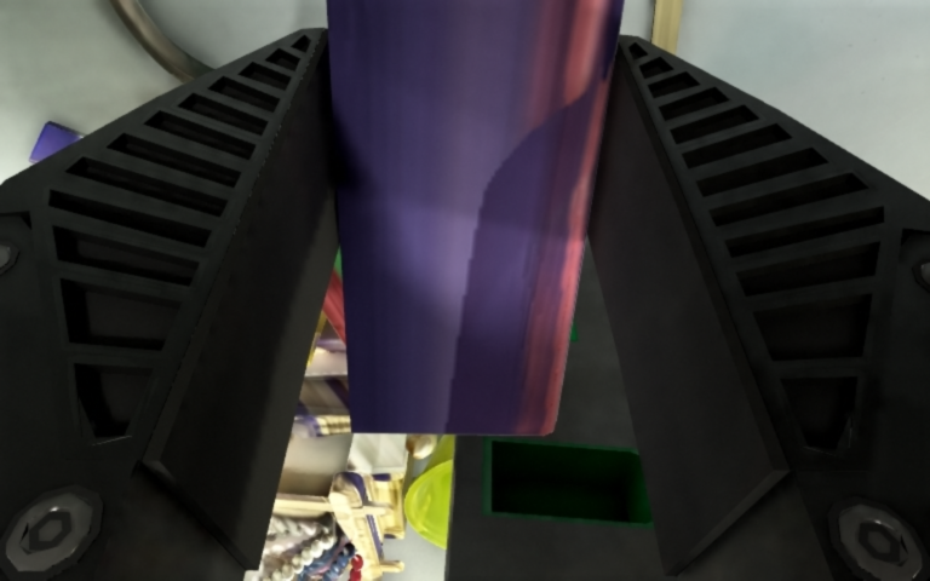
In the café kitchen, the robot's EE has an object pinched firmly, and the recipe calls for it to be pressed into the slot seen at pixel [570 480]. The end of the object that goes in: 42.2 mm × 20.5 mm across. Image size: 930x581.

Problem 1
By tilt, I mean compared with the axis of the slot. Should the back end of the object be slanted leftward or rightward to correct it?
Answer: It should be slanted rightward.
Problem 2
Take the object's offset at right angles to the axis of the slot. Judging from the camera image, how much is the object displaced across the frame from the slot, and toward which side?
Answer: 31.5 mm toward the left
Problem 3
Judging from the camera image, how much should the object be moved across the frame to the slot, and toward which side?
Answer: 31.5 mm toward the right
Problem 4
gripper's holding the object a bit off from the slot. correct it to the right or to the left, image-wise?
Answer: to the right
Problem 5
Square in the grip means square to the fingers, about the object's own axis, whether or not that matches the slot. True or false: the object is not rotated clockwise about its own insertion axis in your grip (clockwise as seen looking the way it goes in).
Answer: True
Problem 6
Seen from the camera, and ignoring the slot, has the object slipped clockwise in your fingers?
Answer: No
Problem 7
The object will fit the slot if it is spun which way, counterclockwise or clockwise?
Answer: clockwise
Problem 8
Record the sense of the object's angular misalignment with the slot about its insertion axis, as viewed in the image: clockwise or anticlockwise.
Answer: anticlockwise
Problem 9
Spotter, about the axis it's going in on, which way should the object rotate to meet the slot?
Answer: Clockwise
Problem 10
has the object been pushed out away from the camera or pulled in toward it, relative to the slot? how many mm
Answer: pulled in toward the camera, 13.4 mm
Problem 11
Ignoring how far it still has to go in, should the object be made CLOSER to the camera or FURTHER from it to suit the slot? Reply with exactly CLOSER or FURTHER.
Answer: FURTHER
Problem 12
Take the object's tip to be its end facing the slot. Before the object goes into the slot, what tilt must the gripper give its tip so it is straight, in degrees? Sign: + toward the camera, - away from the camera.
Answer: -7°
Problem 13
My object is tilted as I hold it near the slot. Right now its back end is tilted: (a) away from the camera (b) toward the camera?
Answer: a
